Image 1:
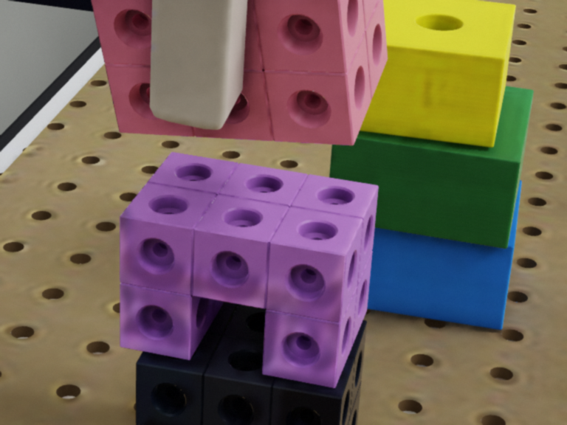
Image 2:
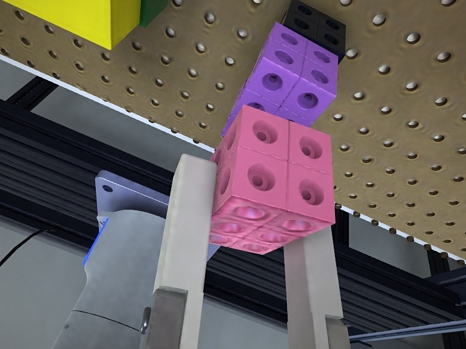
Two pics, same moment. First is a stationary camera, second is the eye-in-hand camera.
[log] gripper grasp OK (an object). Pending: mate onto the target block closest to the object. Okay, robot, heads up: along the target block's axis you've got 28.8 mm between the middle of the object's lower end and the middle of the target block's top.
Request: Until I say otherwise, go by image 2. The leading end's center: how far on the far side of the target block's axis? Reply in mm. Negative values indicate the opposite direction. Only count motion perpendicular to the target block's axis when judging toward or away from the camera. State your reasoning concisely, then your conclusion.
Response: Image 2: leading end at (258, 154), target block at (271, 118)
Image 1: leading end at (256, 95), target block at (253, 199)
Let g be the gap along the axis, d the offset away from image 2's camera, and s the offset to the right in image 2
s ≈ -1.7 mm
In image 2 it looks 18.6 mm out along the axis: 0.63 g + 0.78 d + 0.01 s = 18.6
In image 1 it looks 26.4 mm out along the axis: 0.89 g - 0.01 d - 0.46 s = 26.4
Solving: g = 28.8 mm, d = 0.6 mm
Final answer: 0.6
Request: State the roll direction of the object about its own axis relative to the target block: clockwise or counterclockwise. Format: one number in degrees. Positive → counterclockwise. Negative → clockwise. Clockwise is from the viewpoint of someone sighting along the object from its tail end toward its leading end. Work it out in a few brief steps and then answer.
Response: Across its leading end, its midline runs from (219, 142) to (294, 166)
Matched to the target block, that would run from (219, 142) to (294, 165)
So it's rolled about 1° clockwise
Final answer: -1
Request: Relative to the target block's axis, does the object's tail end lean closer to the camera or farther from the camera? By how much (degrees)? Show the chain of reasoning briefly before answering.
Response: Leading end at (258, 154)
30 mm back along its center line: (253, 210)
If it were straight, that would be at (244, 203)
The difference has a component of 6.2 px farther from the camera
At about 1.25 px/mm, that's 6.2 / 1.25 = 5.0 mm
Its tail end leans asin(5.0 / 30) = 10° that way, so its leading end points closer to the camera
Final answer: Farther, 10 deg
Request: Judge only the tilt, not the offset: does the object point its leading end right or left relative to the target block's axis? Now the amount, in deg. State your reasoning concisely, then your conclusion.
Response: Leading end at (258, 154)
30 mm back along its center line: (253, 210)
If it were straight, that would be at (244, 203)
The difference has a component of 10.1 px right
At about 2.29 px/mm, that's 10.1 / 2.29 = 4.4 mm
Its tail end leans asin(4.4 / 30) = 8° that way, so its leading end points left
Final answer: Left, 8 deg
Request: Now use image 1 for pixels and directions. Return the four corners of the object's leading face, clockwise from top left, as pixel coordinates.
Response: (170, 50), (388, 59), (353, 146), (118, 133)
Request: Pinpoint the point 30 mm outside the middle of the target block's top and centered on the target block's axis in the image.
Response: (258, 94)
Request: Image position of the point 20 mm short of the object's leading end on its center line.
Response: (246, 26)
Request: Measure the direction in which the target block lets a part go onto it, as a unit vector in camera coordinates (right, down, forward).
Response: [-0.05, 0.88, 0.46]
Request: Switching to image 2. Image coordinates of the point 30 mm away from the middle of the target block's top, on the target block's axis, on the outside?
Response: (261, 156)
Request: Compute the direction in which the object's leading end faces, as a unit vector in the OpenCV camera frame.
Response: [0.12, -0.87, 0.49]
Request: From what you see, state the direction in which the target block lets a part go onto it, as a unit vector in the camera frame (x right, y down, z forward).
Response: [0.25, -0.74, 0.62]
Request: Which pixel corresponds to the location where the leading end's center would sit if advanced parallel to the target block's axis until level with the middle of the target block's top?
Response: (268, 118)
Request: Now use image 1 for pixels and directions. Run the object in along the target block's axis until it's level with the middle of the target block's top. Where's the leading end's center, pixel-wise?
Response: (251, 196)
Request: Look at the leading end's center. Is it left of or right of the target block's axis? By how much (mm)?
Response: Left, 0.5 mm
